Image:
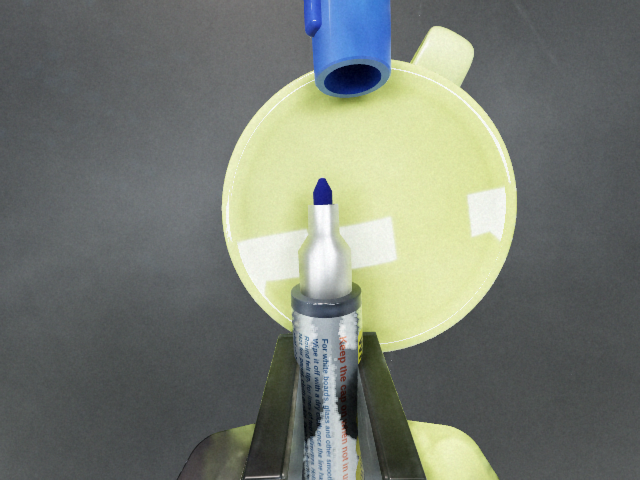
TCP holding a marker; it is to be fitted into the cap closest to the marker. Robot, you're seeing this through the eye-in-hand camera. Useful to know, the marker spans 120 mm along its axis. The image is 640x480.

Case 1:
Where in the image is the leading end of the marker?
x=322, y=177

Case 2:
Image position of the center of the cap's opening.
x=352, y=80

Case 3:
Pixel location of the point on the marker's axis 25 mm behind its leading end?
x=325, y=279

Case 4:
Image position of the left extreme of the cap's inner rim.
x=323, y=83

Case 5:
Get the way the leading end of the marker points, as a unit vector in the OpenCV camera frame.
[-0.04, -0.98, -0.17]

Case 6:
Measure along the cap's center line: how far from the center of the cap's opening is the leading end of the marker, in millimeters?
22 mm

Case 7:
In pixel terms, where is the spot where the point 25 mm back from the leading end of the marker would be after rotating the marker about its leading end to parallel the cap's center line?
x=327, y=282

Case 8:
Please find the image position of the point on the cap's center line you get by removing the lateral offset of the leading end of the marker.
x=355, y=176

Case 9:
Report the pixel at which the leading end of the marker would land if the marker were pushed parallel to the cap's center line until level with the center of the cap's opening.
x=317, y=77

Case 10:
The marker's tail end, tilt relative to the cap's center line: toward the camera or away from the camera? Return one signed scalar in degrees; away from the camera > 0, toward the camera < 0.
4

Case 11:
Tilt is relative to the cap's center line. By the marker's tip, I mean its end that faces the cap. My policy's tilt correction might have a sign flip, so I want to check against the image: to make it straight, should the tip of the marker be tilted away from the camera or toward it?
The tip should be tilted away from the camera.

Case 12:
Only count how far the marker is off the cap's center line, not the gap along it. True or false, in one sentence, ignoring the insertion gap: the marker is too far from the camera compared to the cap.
False, it is not too far from the camera.

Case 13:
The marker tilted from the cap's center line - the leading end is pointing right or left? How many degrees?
1° right

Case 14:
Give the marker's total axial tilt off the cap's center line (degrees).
5
